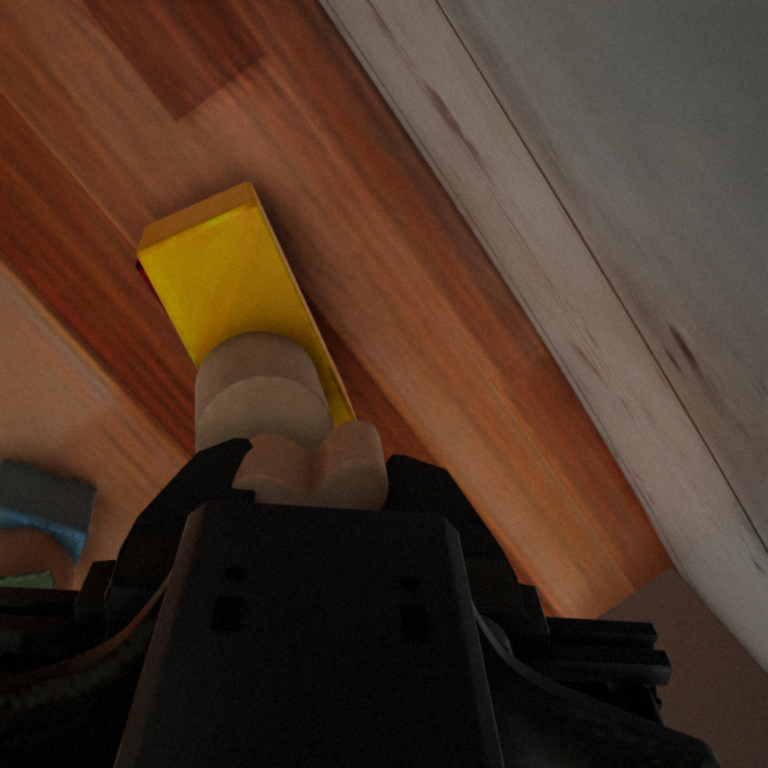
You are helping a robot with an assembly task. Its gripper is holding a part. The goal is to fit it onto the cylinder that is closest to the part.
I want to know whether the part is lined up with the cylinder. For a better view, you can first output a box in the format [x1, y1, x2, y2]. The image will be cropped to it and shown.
[70, 220, 480, 630]
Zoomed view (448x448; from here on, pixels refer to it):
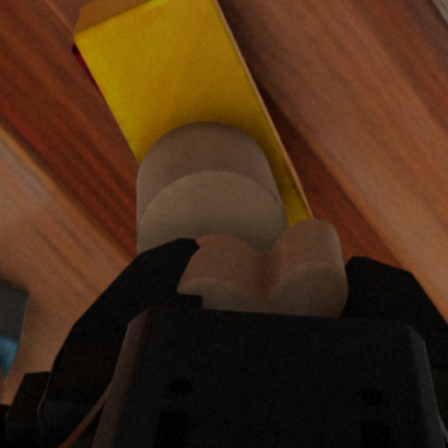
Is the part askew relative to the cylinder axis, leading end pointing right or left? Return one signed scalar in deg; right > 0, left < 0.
6
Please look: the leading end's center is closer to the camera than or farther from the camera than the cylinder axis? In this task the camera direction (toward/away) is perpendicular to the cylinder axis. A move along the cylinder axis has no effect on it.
Farther
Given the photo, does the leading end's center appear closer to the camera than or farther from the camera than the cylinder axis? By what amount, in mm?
5.2 mm farther
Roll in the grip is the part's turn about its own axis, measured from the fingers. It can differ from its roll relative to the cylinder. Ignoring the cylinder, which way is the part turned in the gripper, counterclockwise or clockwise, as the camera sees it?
It's turned counterclockwise in the gripper.
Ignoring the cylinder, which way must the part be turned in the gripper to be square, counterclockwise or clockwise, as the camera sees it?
It must be turned clockwise in the gripper.
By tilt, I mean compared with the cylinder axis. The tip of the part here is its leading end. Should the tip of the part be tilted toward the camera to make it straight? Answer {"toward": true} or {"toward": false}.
{"toward": true}
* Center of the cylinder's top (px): [214, 241]
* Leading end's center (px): [273, 297]
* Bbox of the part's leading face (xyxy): [185, 212, 358, 380]
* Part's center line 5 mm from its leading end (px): [273, 307]
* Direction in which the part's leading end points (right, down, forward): [-0.05, -0.21, 0.98]
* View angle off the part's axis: 19°
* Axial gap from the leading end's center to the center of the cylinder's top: 16.6 mm
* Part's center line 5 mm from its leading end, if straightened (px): [277, 311]
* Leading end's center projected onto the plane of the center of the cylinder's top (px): [262, 256]
